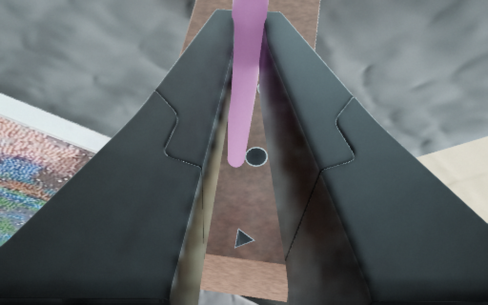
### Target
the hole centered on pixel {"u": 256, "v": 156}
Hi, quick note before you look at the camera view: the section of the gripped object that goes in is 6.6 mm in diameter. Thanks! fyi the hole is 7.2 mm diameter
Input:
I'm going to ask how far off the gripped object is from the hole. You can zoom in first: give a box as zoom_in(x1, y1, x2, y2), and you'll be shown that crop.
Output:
zoom_in(150, 120, 310, 280)
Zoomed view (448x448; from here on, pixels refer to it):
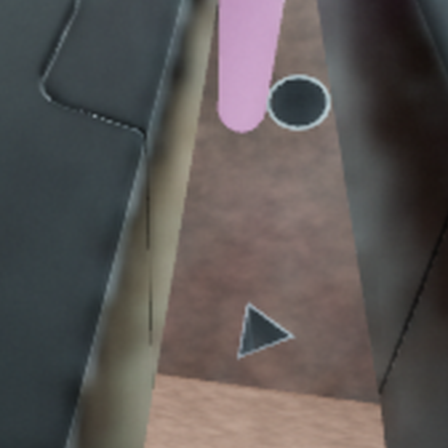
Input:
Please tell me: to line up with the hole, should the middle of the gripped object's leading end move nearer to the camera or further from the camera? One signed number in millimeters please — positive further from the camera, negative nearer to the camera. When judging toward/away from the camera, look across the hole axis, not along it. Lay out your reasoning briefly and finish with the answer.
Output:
Leading end at [241, 113], hole at [298, 102]
Gap along the axis ≈ 12.9 mm
Pushed straight in, it lands at [247, 167]
Its miss has a component of 60.9 px nearer to the camera
Scale that way ≈ 6.99 px/mm
Offset = 60.9 / 6.99 = 8.7 mm
So: 8.7
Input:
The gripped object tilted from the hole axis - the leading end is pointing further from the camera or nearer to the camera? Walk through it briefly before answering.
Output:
If it were straight, the gripped object would be seen about 31° from end-on
It's seen about 29° from end-on
Its rear end leans 31 - 29 = 2° nearer to the camera, so its leading end points further from the camera
So: Further
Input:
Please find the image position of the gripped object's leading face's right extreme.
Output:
[264, 112]
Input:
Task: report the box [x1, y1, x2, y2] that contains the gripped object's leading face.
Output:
[217, 93, 264, 134]
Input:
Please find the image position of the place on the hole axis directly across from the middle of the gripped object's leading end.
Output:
[295, 45]
